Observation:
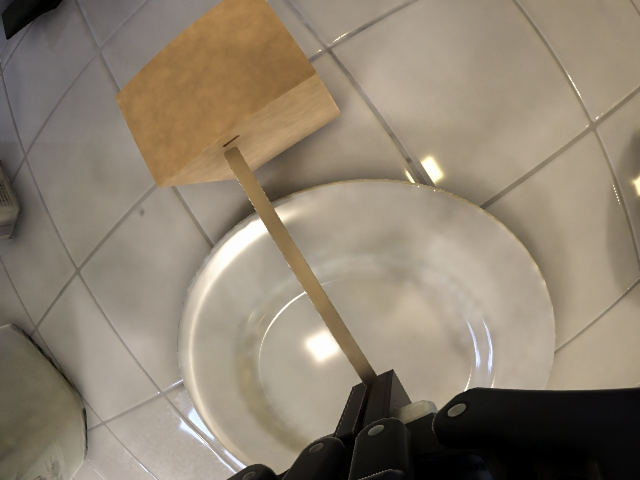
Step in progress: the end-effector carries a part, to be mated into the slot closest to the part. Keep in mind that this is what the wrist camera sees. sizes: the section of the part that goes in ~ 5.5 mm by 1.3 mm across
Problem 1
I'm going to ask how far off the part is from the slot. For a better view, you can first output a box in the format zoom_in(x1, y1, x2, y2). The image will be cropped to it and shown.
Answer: zoom_in(150, 90, 280, 220)
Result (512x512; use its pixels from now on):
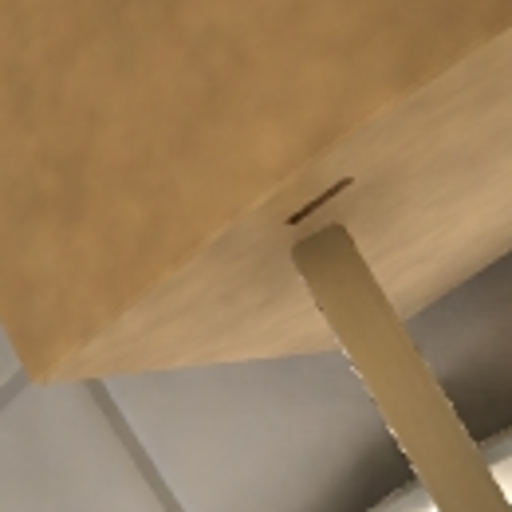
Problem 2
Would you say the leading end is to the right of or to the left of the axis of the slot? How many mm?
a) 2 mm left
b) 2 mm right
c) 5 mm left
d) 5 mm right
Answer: a
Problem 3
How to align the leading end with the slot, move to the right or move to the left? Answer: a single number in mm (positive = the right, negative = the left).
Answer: 2
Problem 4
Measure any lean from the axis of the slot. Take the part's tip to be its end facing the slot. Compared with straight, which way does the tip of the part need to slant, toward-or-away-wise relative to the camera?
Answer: Toward the camera
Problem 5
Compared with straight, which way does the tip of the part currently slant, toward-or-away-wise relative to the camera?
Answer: Away from the camera
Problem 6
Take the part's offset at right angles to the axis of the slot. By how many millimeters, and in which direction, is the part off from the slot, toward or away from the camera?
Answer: 5 mm away from the camera
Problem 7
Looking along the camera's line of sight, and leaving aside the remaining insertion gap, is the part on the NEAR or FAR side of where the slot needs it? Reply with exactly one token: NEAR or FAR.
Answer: FAR
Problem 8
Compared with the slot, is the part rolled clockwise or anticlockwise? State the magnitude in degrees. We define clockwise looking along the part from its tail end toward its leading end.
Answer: Can't tell exactly from this view: probably between 37 degrees clockwise and 9 degrees clockwise. A closer look or another angle would help.
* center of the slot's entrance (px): (319, 201)
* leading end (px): (314, 236)
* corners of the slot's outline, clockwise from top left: (283, 223), (345, 177), (356, 179), (294, 224)
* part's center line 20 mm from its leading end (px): (428, 435)
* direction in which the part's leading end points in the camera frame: [-0.52, -0.86, 0.01]
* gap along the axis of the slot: 1 mm
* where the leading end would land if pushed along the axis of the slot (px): (308, 227)
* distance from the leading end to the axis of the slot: 5 mm
